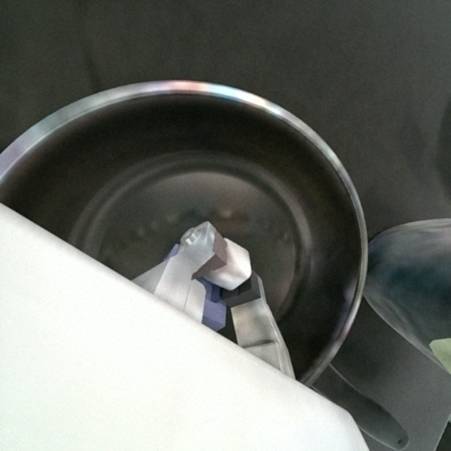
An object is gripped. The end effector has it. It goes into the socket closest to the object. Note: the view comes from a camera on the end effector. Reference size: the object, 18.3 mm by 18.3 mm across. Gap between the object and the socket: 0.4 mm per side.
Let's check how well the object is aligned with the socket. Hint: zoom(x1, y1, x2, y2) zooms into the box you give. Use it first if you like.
zoom(170, 230, 280, 340)
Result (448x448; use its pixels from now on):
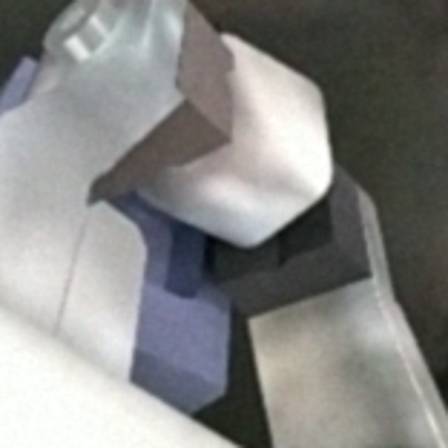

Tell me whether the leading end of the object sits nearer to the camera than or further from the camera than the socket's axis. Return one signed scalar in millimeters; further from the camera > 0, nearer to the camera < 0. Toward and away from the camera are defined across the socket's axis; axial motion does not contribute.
-2

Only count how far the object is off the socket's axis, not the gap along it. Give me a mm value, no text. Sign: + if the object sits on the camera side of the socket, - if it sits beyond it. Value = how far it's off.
2

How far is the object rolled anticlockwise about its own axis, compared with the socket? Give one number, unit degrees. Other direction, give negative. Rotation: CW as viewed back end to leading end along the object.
+3

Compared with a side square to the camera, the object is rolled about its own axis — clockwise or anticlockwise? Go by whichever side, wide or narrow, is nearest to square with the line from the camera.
Anticlockwise

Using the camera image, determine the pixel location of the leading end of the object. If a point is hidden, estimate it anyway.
(193, 175)

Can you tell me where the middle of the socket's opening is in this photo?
(152, 219)

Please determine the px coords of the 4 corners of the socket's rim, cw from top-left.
(111, 142), (209, 194), (198, 306), (79, 249)

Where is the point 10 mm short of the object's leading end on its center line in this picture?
(237, 135)

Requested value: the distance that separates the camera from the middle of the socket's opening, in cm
9.7 cm

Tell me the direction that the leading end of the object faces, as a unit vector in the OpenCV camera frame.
[-0.58, 0.66, 0.48]

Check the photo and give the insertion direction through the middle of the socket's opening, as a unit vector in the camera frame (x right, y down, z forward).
[-0.59, 0.67, 0.45]

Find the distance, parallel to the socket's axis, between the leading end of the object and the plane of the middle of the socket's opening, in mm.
13 mm

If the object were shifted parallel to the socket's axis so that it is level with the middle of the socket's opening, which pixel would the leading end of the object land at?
(141, 224)
